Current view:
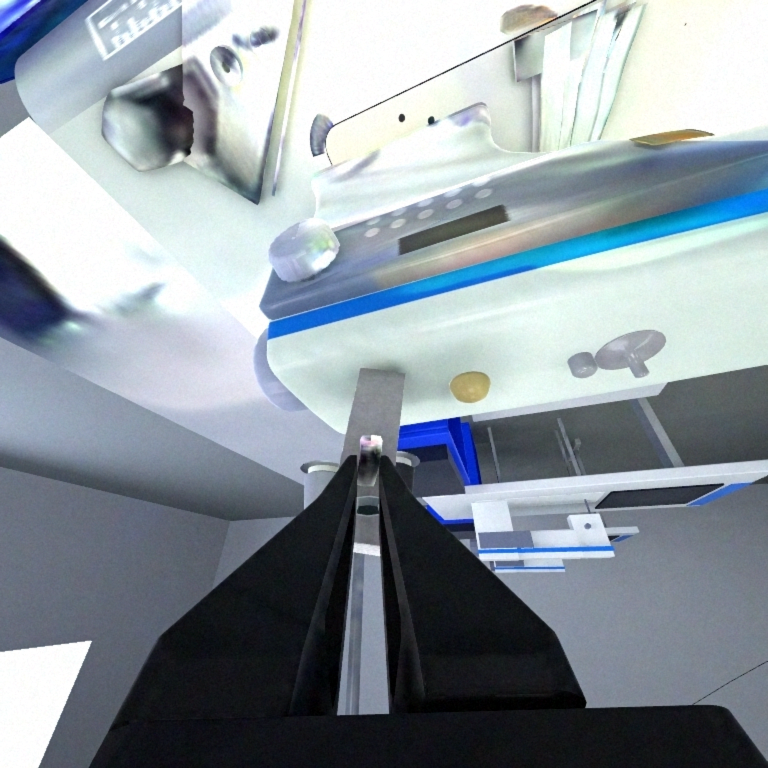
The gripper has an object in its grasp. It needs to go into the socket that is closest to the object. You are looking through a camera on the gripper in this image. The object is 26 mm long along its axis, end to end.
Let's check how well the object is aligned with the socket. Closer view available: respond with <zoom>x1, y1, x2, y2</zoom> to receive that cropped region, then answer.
<zoom>310, 440, 440, 570</zoom>
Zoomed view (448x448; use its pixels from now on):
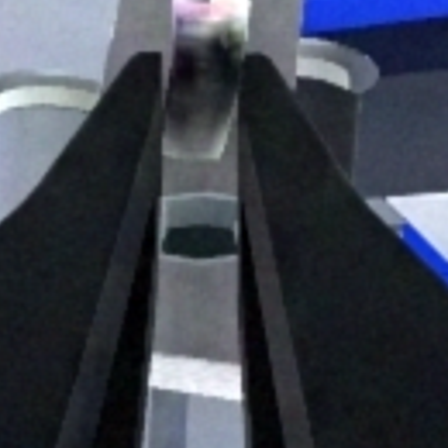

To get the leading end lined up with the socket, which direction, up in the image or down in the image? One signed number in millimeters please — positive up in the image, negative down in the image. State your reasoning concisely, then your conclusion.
Leading end at [192, 141], socket at [202, 227]
Gap along the axis ≈ 15.6 mm
Pushed straight in, it lands at [189, 177]
Its miss has a component of 49.6 px up in the image
Scale that way ≈ 8.3 px/mm
Offset = 49.6 / 8.3 = 6.0 mm
=> -6.0

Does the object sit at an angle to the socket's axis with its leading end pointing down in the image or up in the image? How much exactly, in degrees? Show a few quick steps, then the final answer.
Leading end at [192, 141]
20 mm back along its center line: [206, 38]
If it were straight, that would be at [195, 82]
The difference has a component of 47.3 px up in the image
At about 9.62 px/mm, that's 47.3 / 9.62 = 4.9 mm
Its rear end leans asin(4.9 / 20) = 14° that way, so its leading end points down in the image
=> down, 14 degrees

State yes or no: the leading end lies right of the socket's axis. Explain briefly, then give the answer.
Leading end at [192, 141], socket at [202, 227]
Gap along the axis ≈ 15.6 mm
Pushed straight in, it lands at [189, 177]
Its miss has a component of 14.0 px left
Scale that way ≈ 7.96 px/mm
Offset = 14.0 / 7.96 = 1.8 mm
=> no
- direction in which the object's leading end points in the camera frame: [-0.11, 0.74, 0.66]
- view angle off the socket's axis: 12 degrees
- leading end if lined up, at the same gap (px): [206, 196]
